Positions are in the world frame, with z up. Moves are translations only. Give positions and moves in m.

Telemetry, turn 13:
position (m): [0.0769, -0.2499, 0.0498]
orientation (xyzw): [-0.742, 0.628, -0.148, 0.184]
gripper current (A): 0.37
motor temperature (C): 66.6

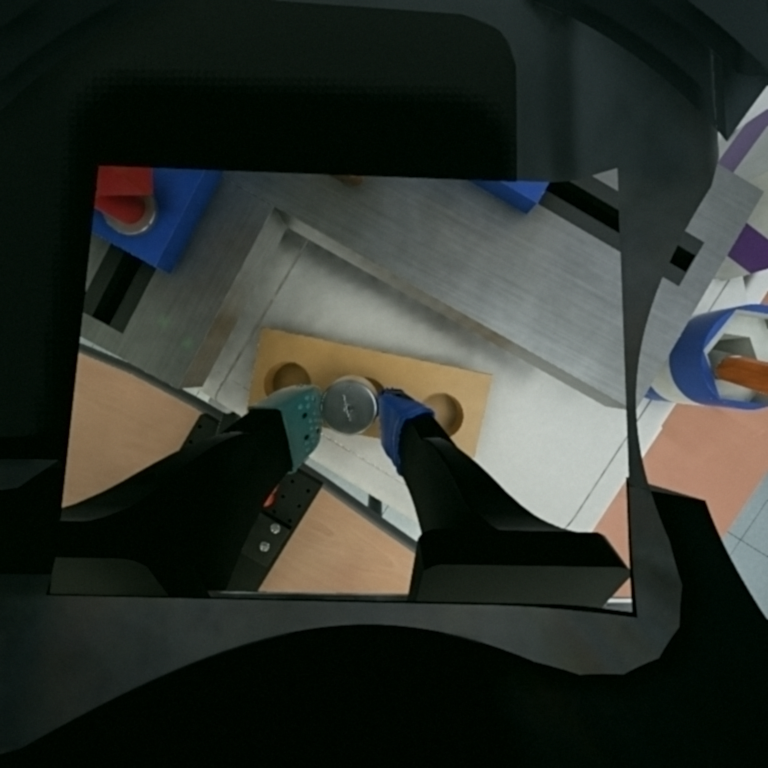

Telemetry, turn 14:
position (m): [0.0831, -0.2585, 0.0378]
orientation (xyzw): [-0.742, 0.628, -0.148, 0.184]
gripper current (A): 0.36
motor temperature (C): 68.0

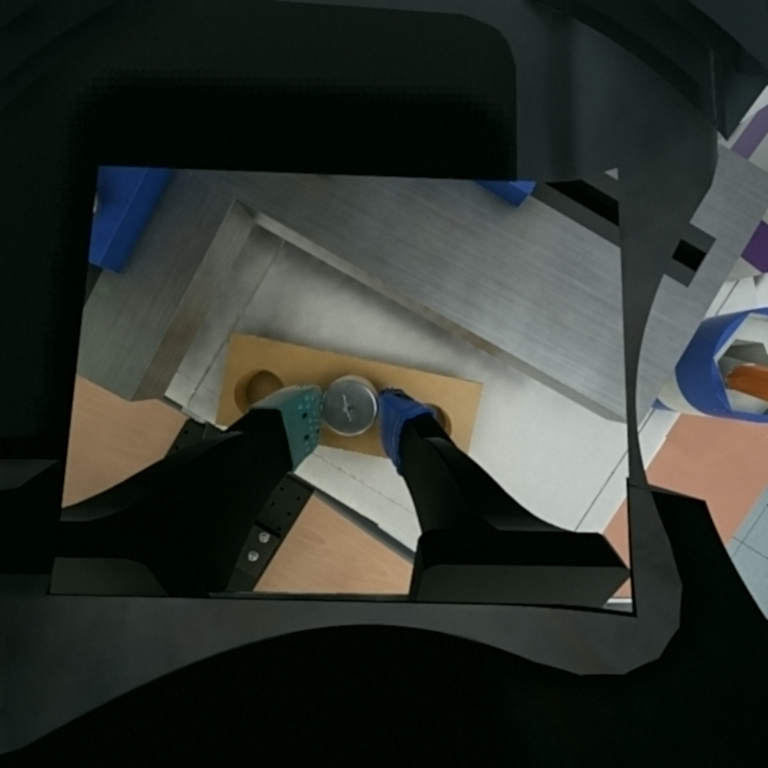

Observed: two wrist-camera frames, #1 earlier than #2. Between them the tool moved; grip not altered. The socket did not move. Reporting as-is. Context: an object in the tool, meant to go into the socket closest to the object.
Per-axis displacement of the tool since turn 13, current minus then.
[0.0062, -0.0086, -0.0120]
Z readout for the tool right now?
0.0378 m
